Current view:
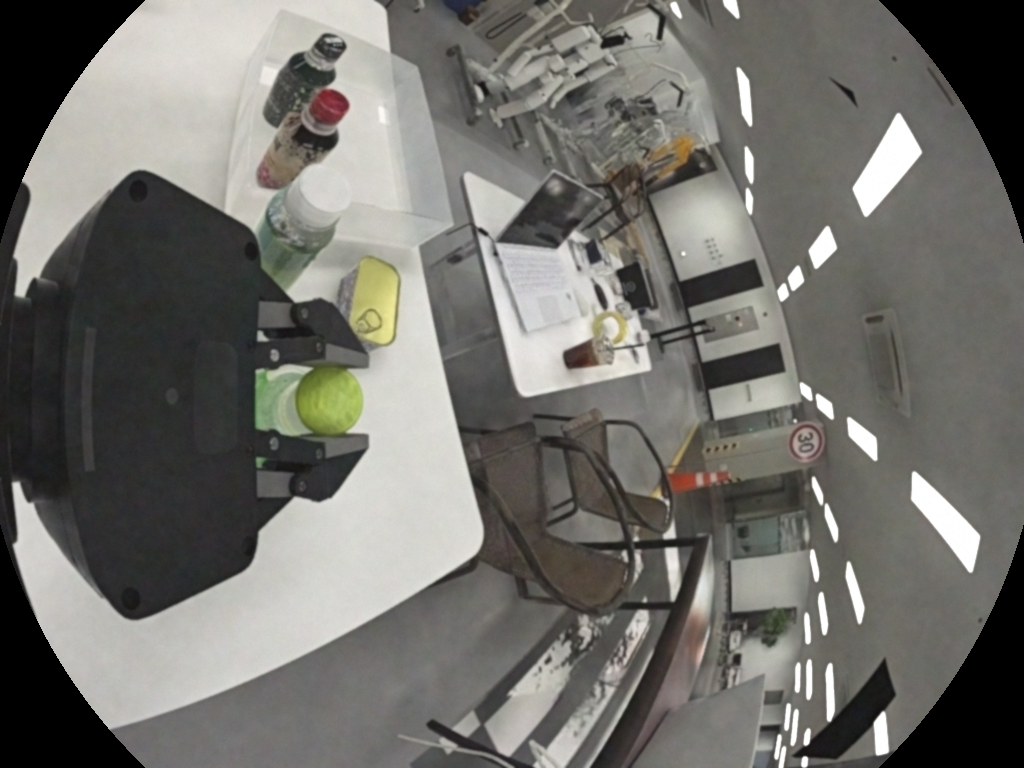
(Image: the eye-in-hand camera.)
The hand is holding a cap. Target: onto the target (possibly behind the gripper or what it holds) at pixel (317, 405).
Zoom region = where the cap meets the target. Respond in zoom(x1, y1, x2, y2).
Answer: zoom(240, 360, 350, 470)
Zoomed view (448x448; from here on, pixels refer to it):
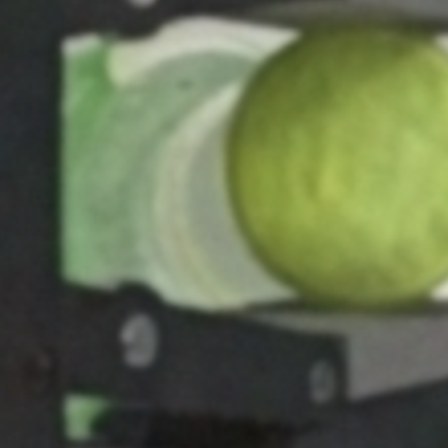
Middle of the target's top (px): [316, 187]
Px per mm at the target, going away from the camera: 7.6
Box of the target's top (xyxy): [213, 76, 411, 299]
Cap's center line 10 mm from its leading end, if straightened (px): [392, 149]
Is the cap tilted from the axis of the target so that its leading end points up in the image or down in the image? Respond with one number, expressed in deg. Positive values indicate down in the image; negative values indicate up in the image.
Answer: -2
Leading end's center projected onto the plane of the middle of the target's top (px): [313, 184]
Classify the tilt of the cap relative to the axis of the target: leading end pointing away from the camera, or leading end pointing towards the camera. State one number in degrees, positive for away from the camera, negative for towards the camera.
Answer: 20
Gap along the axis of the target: 12 mm
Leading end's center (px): [354, 166]
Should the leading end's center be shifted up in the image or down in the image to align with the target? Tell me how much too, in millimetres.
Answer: 0 mm
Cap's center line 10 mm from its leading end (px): [365, 164]
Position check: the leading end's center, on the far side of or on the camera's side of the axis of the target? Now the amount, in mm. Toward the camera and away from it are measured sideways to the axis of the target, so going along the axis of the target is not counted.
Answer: 0 mm
